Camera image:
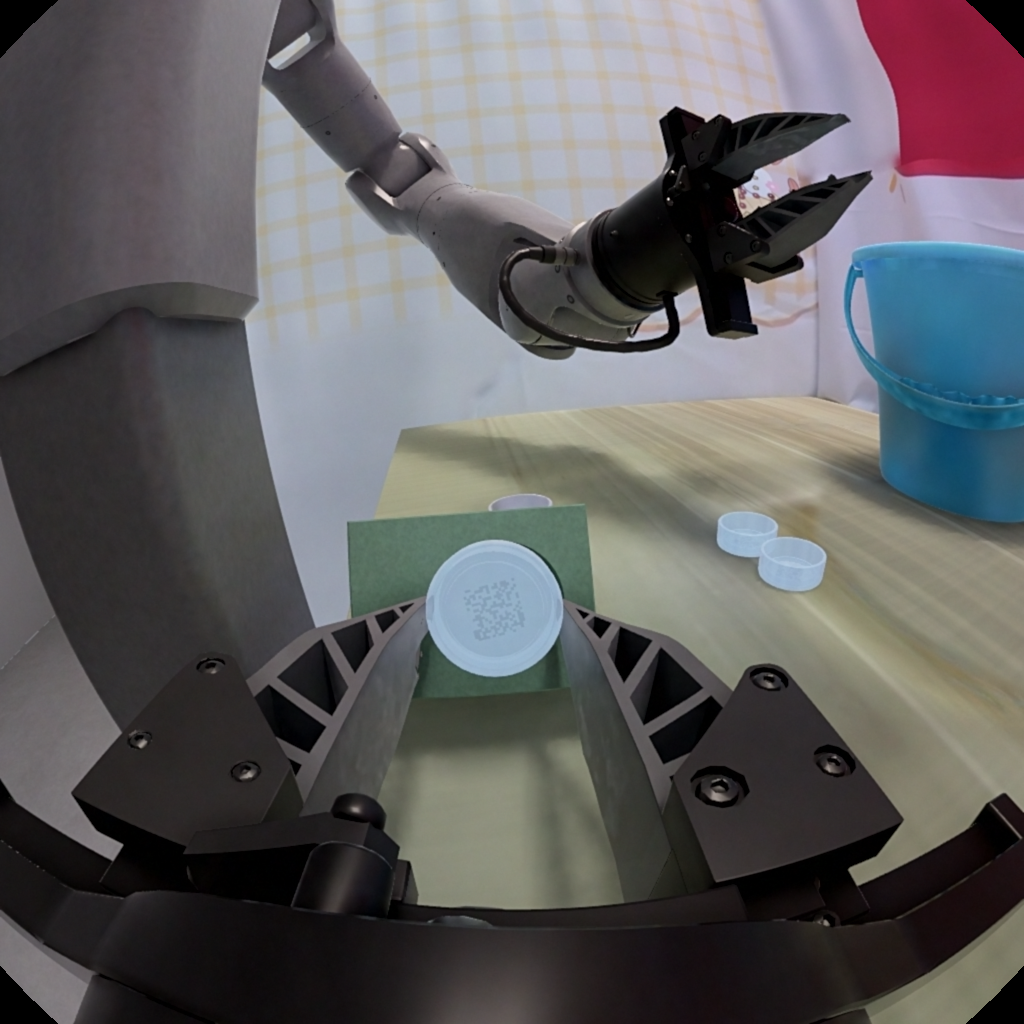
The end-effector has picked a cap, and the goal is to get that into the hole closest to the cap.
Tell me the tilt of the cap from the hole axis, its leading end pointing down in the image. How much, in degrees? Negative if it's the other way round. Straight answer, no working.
-9
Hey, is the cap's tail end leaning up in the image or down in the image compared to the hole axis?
down
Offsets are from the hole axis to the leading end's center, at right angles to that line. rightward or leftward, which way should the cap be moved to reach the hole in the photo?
rightward
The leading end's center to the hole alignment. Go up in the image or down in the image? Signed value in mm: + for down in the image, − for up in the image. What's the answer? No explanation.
0.1
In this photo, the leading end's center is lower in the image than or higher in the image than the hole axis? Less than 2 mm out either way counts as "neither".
neither
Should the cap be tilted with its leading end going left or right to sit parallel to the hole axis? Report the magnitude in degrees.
left, 1 degree
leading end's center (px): (495, 603)
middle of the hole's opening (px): (502, 603)
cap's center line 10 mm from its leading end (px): (494, 610)
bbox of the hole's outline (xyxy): [439, 541, 564, 665]
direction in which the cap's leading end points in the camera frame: [-0.01, 0.02, 1.00]
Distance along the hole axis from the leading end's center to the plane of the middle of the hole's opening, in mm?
Can't tell exactly when looking along the axis: about 0 to 11 mm. A side view would settle it.
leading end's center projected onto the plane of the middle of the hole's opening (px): (495, 602)
